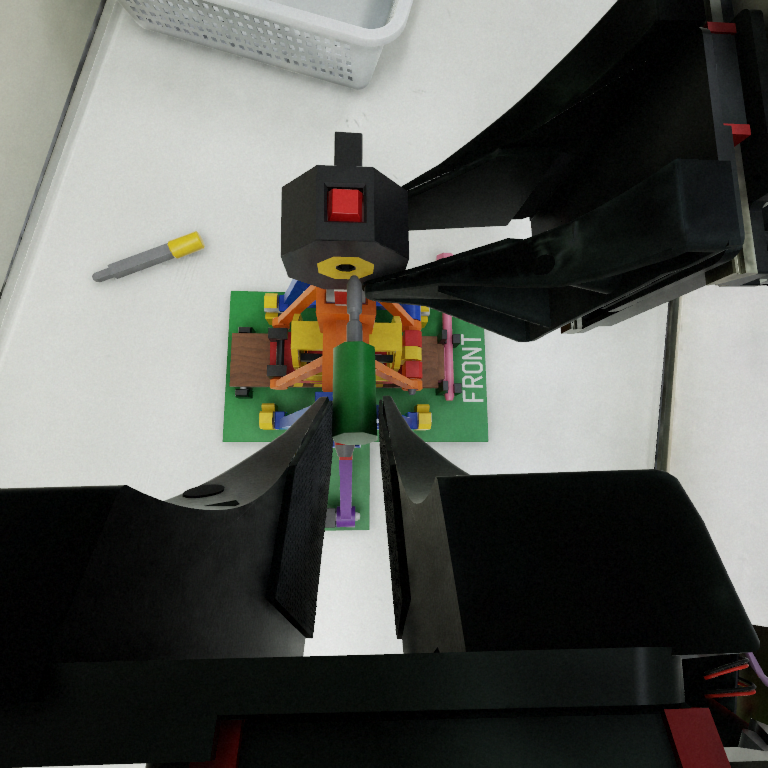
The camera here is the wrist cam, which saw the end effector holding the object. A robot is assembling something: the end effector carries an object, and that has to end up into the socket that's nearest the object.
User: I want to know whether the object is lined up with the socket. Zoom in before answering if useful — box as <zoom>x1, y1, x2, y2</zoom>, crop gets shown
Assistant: <zoom>310, 240, 430, 360</zoom>
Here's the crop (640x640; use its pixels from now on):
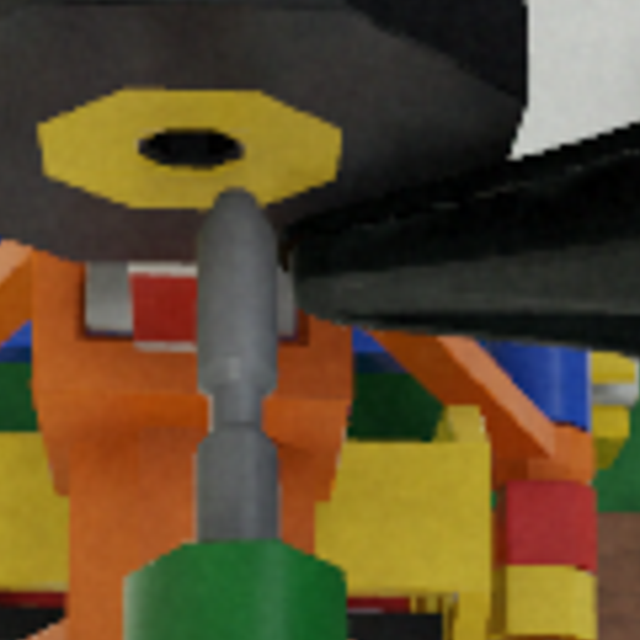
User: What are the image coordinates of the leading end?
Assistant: (236, 197)
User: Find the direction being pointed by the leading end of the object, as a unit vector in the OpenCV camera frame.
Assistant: [-0.03, -0.92, 0.40]
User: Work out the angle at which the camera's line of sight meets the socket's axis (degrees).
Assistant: 67 degrees
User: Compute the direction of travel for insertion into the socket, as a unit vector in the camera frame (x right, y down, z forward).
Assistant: [-0.02, -0.99, 0.13]
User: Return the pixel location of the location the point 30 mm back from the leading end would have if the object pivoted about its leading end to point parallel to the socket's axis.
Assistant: (242, 589)
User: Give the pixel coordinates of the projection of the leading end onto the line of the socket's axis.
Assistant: (192, 189)
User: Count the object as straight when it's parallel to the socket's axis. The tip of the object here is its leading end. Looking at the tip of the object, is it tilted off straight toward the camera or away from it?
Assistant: Away
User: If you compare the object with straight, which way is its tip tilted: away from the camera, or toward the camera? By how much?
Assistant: Away from the camera, 16 degrees
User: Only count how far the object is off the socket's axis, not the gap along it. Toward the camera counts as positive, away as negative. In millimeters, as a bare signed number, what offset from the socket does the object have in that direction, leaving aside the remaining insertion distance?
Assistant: -1.5
